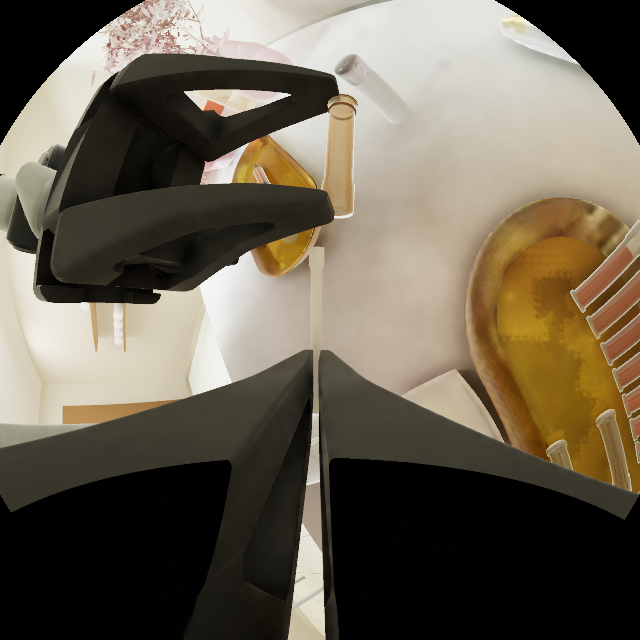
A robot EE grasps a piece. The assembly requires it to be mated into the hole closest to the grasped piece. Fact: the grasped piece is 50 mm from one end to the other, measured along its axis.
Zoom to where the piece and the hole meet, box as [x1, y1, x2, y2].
[220, 170, 420, 370]
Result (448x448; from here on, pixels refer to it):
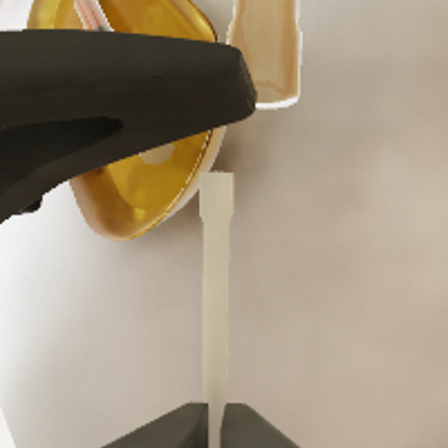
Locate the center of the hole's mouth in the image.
(260, 94)
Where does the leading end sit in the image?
(216, 171)
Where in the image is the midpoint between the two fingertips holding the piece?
(217, 445)
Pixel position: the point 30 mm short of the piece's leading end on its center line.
(215, 411)
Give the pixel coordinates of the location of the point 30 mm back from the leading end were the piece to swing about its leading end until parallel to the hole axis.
(210, 423)
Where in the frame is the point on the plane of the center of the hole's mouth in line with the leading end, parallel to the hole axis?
(219, 93)
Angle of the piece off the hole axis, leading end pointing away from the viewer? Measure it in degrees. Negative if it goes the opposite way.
-10
